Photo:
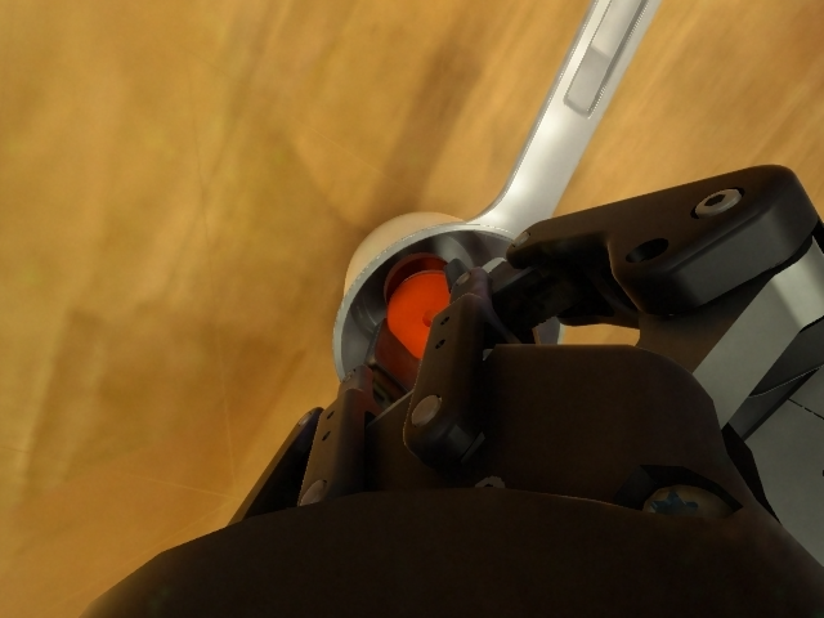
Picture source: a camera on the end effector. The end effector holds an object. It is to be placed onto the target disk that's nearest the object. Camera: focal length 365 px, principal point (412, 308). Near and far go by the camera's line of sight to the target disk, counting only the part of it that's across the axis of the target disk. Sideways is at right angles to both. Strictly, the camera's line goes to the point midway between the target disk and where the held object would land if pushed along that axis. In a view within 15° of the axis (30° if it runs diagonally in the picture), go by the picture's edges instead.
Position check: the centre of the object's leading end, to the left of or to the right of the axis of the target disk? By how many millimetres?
0.7 mm left
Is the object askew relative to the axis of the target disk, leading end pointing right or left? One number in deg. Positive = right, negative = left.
+10.9
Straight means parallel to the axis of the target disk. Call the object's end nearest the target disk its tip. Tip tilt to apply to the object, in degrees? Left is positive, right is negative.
+10.9°
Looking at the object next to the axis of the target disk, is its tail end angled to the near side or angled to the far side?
near side
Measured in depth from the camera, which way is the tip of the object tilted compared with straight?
Away from the camera
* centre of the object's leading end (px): (433, 312)
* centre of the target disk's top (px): (425, 296)
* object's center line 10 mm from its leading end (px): (431, 318)
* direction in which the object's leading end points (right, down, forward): [0.13, -0.24, 0.96]
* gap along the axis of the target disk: 18.2 mm
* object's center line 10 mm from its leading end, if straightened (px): (439, 322)
